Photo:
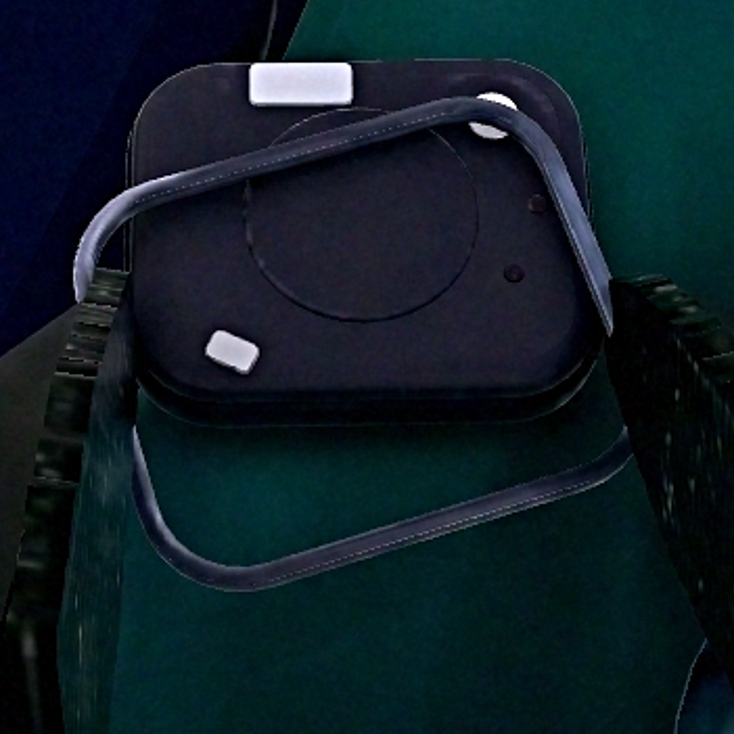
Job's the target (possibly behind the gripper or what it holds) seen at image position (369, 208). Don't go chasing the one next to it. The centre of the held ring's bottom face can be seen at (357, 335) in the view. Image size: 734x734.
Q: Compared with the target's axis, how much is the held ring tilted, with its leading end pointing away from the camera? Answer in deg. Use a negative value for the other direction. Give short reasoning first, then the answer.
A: If it were straight, the held ring would be seen about 22° from end-on
It's seen about 20° from end-on
Its upper end leans 22 - 20 = 2° closer to the camera, so its leading end points farther from the camera
So: 2

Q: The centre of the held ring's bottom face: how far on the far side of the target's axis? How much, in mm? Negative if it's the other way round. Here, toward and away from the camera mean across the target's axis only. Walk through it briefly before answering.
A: Leading end at (357, 335), target at (369, 208)
Gap along the axis ≈ 0.6 mm
Pushed straight on, it lands at (357, 338)
Its miss has a component of 130.6 px closer to the camera
Scale that way ≈ 10.66 px/mm
Offset = 130.6 / 10.66 = 12.3 mm
So: -12.3

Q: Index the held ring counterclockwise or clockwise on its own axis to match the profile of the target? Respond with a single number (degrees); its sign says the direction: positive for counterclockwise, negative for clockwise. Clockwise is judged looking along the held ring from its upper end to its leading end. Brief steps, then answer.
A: Across its leading end, its midline runs from (108, 409) to (599, 264)
Matched to the target, that would run from (99, 330) to (617, 340)
So it's rolled about 19° counterclockwise
So: -19

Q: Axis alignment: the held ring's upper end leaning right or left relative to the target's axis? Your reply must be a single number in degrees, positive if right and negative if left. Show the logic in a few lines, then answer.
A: Leading end at (357, 335)
10 mm back along its center line: (362, 291)
If it were straight, that would be at (362, 288)
The difference has a component of 0.7 px right
At about 12.83 px/mm, that's 0.7 / 12.83 = 0.1 mm
Its upper end leans asin(0.1 / 10) = 1° that way, so its leading end points left
So: 1

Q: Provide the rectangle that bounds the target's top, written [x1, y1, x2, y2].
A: [147, 56, 592, 373]

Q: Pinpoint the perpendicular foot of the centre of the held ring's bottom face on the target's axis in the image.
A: (369, 205)
